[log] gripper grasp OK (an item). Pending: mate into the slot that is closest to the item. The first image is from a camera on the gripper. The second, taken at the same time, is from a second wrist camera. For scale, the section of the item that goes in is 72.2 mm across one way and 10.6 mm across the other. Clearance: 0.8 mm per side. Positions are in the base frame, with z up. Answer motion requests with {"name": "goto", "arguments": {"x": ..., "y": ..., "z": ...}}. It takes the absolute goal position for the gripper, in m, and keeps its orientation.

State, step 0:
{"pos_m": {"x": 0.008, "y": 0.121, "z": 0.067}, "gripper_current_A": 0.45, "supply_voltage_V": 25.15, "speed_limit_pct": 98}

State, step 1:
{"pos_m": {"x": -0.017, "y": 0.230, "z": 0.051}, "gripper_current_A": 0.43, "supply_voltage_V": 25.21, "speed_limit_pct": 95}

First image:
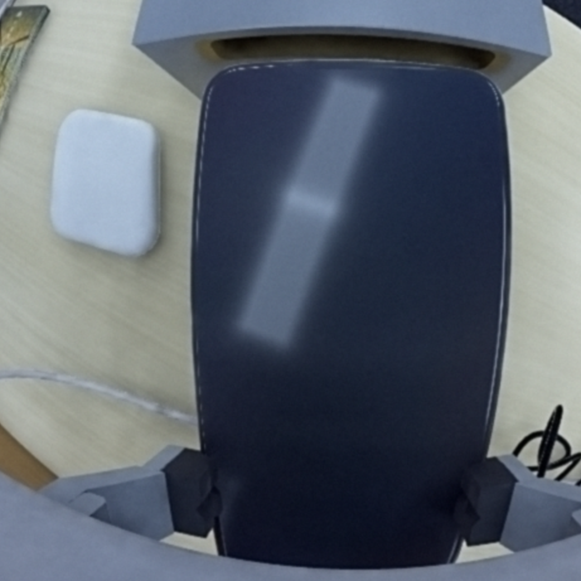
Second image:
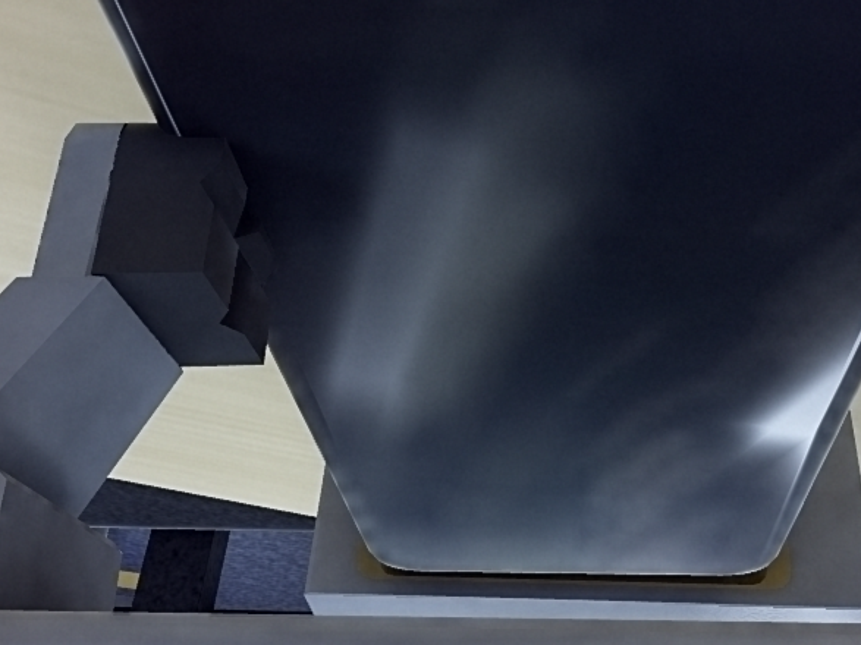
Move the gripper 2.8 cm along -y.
{"name": "goto", "arguments": {"x": -0.017, "y": 0.202, "z": 0.051}}
